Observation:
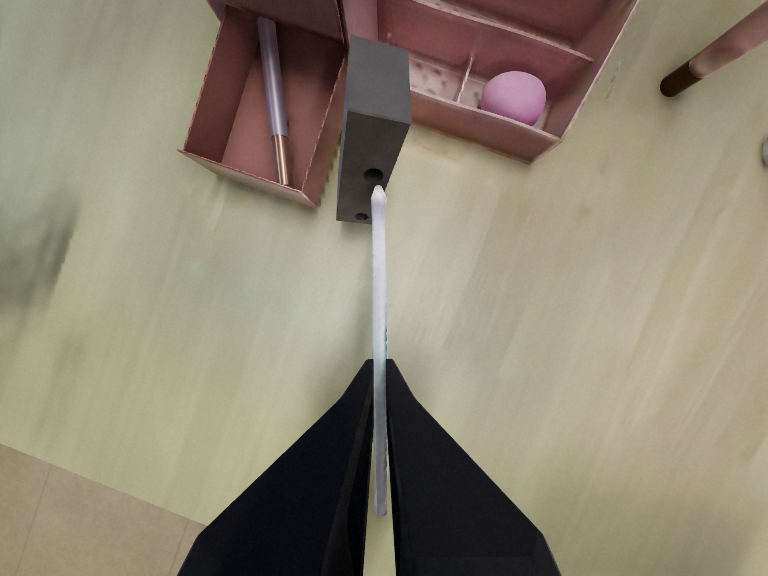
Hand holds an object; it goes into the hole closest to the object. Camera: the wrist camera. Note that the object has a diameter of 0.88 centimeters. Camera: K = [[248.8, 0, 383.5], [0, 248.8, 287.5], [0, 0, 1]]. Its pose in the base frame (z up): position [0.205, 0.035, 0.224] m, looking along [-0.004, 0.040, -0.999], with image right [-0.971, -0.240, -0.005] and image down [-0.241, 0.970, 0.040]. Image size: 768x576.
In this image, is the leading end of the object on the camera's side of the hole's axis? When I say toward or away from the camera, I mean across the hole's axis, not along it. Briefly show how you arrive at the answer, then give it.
Leading end at (378, 187), hole at (373, 175)
Gap along the axis ≈ 2.4 mm
Pushed straight in, it lands at (378, 183)
Its miss has a component of 8.3 px away from the camera
Scale that way ≈ 1.22 px/mm
Offset = 8.3 / 1.22 = 6.8 mm
So: no

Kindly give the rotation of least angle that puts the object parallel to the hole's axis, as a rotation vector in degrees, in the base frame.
[-4, -1, 0]

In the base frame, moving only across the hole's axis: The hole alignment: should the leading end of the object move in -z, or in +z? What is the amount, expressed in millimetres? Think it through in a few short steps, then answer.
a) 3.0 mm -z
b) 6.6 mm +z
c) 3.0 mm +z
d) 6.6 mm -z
Move right ≈ -2.6 mm, along [-0.97, -0.24, -0.04]
Move away from the camera ≈ -6.8 mm, along [-0.04, 0.29, -0.96]
z: -2.6 × -0.04 + -6.8 × -0.96 = 6.6 mm
So: b

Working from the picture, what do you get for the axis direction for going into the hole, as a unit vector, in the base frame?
[0.24, -0.93, -0.29]

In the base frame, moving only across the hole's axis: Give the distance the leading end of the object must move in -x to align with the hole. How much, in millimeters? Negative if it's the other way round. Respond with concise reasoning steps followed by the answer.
Move right ≈ -2.6 mm, along [-0.97, -0.24, -0.04]
Move away from the camera ≈ -6.8 mm, along [-0.04, 0.29, -0.96]
x: -2.6 × -0.97 + -6.8 × -0.04 = 2.8 mm
So: -2.8

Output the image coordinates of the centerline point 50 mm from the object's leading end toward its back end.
(378, 269)

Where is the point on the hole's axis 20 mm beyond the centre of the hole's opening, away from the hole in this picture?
(373, 208)

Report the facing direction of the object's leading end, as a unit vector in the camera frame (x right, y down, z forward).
[-0.01, -0.95, 0.32]

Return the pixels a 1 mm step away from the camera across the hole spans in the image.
1.3

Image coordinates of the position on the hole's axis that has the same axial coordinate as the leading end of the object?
(373, 179)

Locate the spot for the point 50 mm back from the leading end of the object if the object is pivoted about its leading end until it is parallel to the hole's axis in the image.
(378, 272)

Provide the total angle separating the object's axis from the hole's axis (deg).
4°
